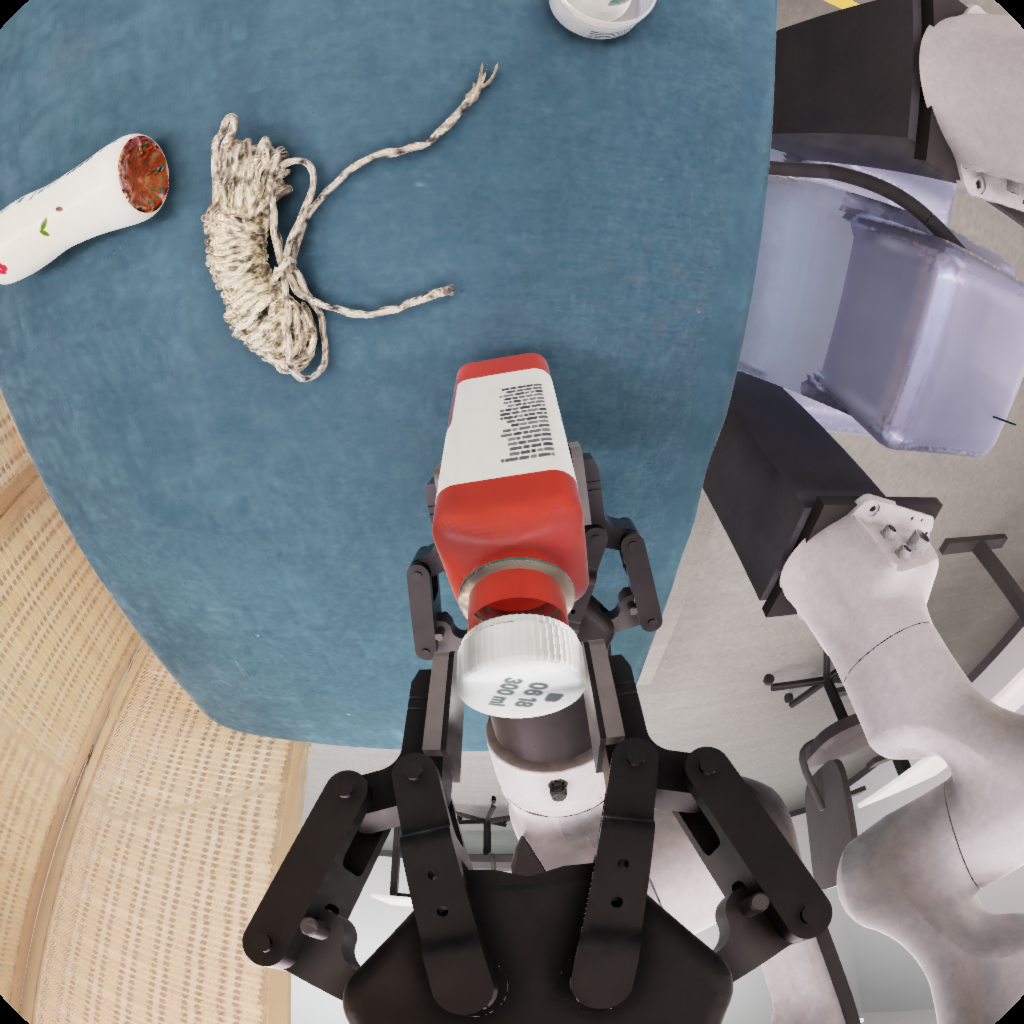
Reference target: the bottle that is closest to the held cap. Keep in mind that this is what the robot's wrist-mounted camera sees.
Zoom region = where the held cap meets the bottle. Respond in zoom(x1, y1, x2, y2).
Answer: zoom(400, 490, 640, 730)
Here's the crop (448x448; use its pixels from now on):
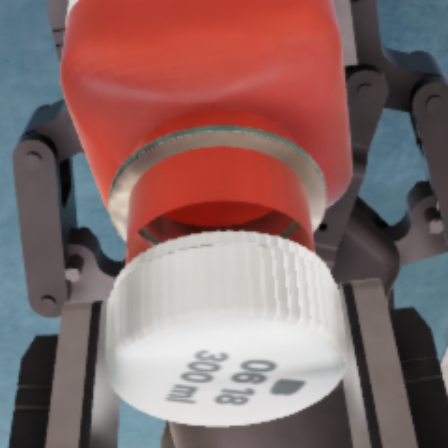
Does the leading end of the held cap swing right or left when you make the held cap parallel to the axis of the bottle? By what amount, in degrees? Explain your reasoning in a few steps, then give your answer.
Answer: Leading end at (223, 294)
10 mm back along its center line: (226, 343)
If it were straight, that would be at (225, 341)
The difference has a component of 0.4 px right
At about 5.89 px/mm, that's 0.4 / 5.89 = 0.1 mm
Its rear end leans asin(0.1 / 10) = 1° that way, so its leading end points left
Answer: 1 deg right
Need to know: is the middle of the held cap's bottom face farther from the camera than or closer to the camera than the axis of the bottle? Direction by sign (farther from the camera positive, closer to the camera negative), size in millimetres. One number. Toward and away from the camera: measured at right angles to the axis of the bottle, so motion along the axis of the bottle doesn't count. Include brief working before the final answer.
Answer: Leading end at (223, 294), bottle at (218, 208)
Gap along the axis ≈ 21.8 mm
Pushed straight on, it lands at (218, 201)
Its miss has a component of 7.0 px closer to the camera
Scale that way ≈ 3.33 px/mm
Offset = 7.0 / 3.33 = 2.1 mm
Answer: -2.1
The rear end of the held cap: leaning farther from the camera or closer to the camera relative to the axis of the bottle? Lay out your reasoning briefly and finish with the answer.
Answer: Leading end at (223, 294)
10 mm back along its center line: (226, 343)
If it were straight, that would be at (225, 341)
The difference has a component of 1.2 px farther from the camera
At about 3.04 px/mm, that's 1.2 / 3.04 = 0.4 mm
Its rear end leans asin(0.4 / 10) = 2° that way, so its leading end points closer to the camera
Answer: Farther
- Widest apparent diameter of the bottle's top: 220 px
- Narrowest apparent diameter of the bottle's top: 142 px
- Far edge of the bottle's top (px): (221, 273)
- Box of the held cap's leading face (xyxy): [112, 229, 333, 347]
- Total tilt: 2 deg
